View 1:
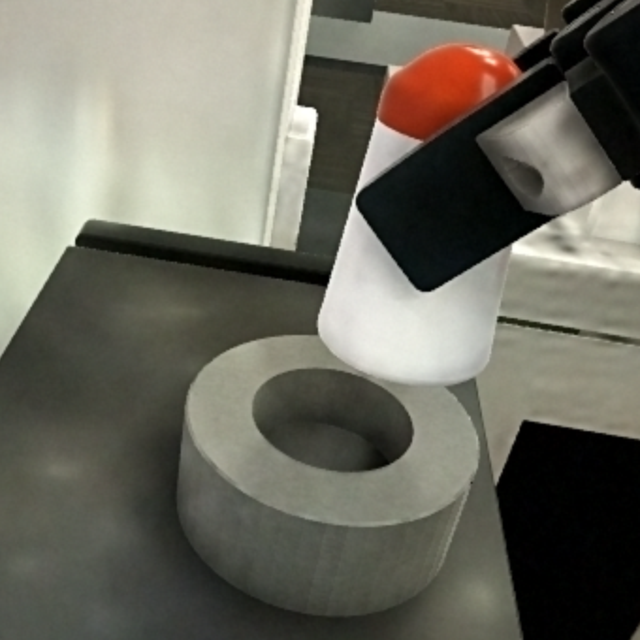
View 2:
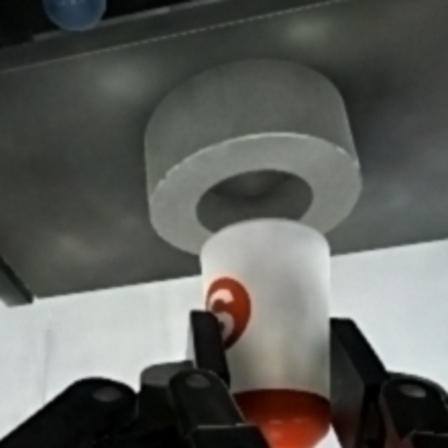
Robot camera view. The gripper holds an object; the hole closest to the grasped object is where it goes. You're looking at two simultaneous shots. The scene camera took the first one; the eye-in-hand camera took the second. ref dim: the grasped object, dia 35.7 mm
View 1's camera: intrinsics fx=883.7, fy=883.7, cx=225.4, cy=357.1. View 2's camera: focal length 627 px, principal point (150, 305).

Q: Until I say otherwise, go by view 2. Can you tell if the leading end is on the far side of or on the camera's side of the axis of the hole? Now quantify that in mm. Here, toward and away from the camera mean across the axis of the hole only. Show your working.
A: View 2: leading end at (263, 249), hole at (253, 206)
View 1: leading end at (400, 344), hole at (332, 416)
Let g be the gap along the axis, d the offset away from view 2's camera, and s the offset to the right in view 2
s ≈ 0.9 mm
In view 2 it looks 12.4 mm out along the axis: 0.83 g + 0.56 d = 12.4
In view 1 it looks 10.5 mm across the axis (right is positive): -0.99 d + 0.13 s = 10.5
Solving: g = 22.0 mm, d = -10.5 mm
So: 10.5 mm to the camera's side
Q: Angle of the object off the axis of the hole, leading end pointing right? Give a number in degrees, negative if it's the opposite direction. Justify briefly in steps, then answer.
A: Leading end at (263, 249)
50 mm back along its center line: (272, 422)
If it were straight, that would be at (290, 421)
The difference has a component of 18.2 px left
At about 4.07 px/mm, that's 18.2 / 4.07 = 4.5 mm
Its back end leans asin(4.5 / 50) = 5° that way, so its leading end points right
So: 5
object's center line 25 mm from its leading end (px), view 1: (428, 233)
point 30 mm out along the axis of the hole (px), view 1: (357, 302)
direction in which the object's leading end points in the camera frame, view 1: [-0.12, 0.86, 0.50]
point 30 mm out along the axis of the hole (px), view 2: (266, 291)
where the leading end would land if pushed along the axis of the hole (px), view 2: (253, 186)
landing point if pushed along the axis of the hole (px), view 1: (379, 425)
